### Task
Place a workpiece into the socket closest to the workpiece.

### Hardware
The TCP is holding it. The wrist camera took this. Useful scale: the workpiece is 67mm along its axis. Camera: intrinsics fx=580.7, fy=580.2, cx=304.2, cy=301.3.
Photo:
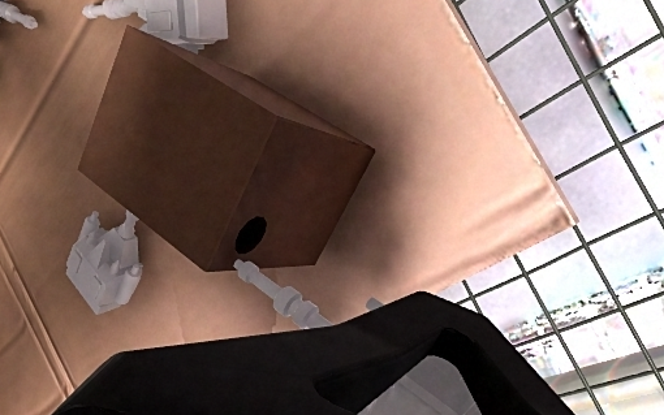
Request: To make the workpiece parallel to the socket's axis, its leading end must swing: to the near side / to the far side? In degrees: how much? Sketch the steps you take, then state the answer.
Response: If it were straight, the workpiece would be seen about 60° from end-on
It's seen about 59° from end-on
Its back end leans 60 - 59 = 1° to the near side, so its leading end points to the far side
Answer: near side, 1 degree
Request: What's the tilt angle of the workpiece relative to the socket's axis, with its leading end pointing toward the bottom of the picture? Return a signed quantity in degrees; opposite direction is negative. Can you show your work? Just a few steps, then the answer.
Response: Leading end at (237, 263)
50 mm back along its center line: (414, 396)
If it were straight, that would be at (413, 399)
The difference has a component of 3.1 px toward the top of the picture
At about 5.13 px/mm, that's 3.1 / 5.13 = 0.6 mm
Its back end leans asin(0.6 / 50) = 1° that way, so its leading end points toward the bottom of the picture
Answer: 1
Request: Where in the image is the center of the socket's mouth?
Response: (251, 235)
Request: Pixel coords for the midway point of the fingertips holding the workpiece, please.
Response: (412, 378)
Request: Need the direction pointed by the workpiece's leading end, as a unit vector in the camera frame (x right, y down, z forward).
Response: [-0.74, -0.54, 0.40]
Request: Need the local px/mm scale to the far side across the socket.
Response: 2.2
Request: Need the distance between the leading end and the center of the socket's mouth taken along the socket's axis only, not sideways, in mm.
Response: 1.6 mm
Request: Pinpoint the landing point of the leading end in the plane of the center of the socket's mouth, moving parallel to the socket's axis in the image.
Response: (232, 259)
